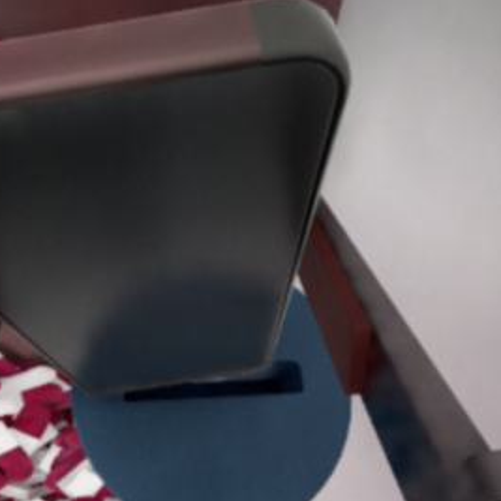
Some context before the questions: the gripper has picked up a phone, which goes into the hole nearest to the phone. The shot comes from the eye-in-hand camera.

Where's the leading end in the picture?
(177, 370)
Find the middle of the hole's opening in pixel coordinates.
(214, 380)
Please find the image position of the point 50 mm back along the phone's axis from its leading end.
(164, 334)
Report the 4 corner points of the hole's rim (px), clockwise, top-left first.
(122, 367), (299, 360), (304, 392), (122, 401)
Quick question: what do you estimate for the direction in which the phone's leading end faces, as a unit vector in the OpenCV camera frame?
[0.08, 0.42, 0.90]
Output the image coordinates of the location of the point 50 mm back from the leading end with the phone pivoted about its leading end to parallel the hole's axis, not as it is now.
(189, 335)
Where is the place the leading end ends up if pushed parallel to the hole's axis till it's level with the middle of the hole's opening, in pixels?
(176, 374)
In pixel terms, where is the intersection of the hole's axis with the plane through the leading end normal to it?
(216, 376)
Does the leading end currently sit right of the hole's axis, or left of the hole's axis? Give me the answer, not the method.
left
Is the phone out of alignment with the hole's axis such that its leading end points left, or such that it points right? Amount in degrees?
right, 10°
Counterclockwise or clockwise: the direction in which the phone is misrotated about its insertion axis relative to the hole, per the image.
counterclockwise
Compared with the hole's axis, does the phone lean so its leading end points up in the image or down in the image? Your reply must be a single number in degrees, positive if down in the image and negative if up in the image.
1
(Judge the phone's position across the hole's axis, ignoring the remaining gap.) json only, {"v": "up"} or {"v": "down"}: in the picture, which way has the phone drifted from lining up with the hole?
{"v": "up"}
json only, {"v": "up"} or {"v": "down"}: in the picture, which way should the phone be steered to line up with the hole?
{"v": "down"}
